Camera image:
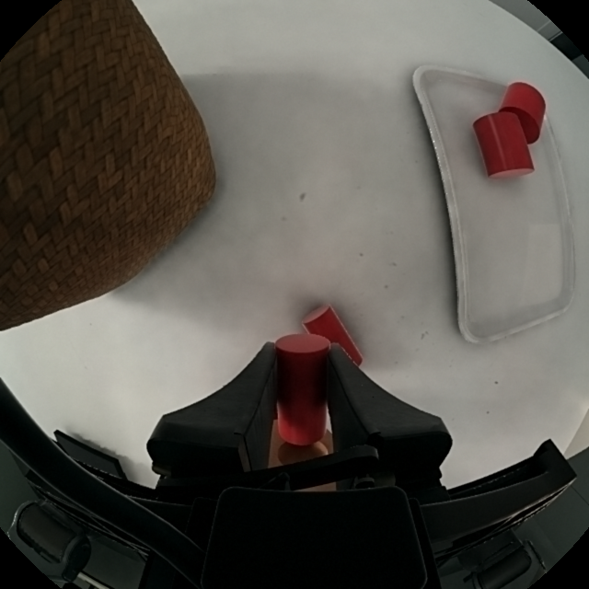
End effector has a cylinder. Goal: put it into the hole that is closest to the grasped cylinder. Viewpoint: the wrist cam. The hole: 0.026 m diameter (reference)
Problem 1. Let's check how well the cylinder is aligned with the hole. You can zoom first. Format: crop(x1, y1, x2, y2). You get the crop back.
crop(200, 340, 400, 540)
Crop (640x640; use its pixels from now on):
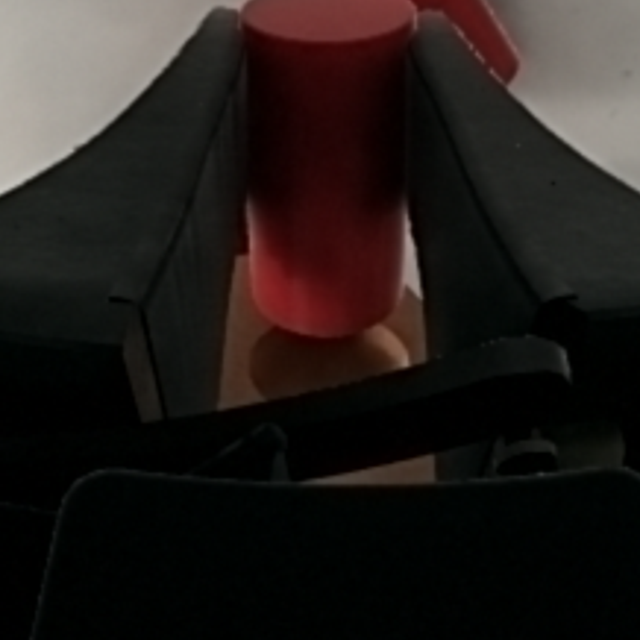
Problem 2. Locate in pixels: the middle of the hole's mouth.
[328, 362]
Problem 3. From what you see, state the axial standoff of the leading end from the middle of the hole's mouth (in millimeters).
12.4 mm
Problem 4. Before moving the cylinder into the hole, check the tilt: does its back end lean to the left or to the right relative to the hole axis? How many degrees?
0°
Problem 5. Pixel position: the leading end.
[327, 288]
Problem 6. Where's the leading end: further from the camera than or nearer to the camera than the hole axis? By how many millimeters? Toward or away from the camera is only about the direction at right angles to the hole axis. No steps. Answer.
further, 5.0 mm
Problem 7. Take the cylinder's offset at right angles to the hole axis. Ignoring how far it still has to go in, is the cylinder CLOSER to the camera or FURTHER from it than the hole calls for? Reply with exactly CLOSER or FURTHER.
FURTHER
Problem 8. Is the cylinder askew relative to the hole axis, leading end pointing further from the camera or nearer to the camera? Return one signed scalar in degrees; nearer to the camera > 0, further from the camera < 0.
-1
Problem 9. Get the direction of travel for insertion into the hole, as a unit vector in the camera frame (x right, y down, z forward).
[0.01, 0.99, 0.17]
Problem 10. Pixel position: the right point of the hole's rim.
[408, 361]
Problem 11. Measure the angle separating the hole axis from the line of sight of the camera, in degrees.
45°
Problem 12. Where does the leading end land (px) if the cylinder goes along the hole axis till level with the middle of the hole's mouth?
[327, 342]
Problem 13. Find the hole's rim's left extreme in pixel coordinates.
[248, 360]
